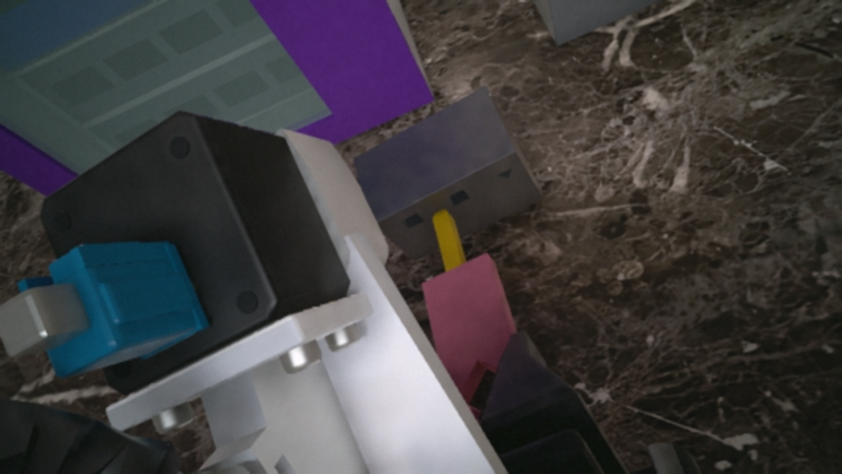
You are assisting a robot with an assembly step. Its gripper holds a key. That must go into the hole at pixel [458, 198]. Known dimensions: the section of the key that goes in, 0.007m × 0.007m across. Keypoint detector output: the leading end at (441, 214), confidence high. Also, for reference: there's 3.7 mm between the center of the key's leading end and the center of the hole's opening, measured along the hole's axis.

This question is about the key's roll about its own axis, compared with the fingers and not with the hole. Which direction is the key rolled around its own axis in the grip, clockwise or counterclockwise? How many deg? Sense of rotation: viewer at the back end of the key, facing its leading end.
Unclear from this view: somewhere between 23° clockwise and 10° counterclockwise. I'd look again from closer, or from another side.
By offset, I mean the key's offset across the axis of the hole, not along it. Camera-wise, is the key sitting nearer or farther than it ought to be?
farther
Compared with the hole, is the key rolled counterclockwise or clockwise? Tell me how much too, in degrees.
Can't tell exactly from this view: probably between 28° clockwise and 5° counterclockwise. A closer look or another angle would help.
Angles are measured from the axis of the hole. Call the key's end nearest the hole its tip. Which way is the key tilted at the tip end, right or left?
Right
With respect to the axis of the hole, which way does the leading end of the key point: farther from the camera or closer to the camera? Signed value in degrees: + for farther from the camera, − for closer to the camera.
+9
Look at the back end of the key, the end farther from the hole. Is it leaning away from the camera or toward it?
Toward it
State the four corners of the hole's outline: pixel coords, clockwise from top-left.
(446, 198), (463, 189), (470, 197), (453, 206)
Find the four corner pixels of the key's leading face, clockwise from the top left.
(432, 213), (445, 207), (451, 214), (439, 220)
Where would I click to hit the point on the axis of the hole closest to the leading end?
(460, 205)
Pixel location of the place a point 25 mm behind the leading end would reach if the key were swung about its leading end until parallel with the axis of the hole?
(459, 264)
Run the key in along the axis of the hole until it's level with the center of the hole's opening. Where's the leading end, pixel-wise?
(439, 206)
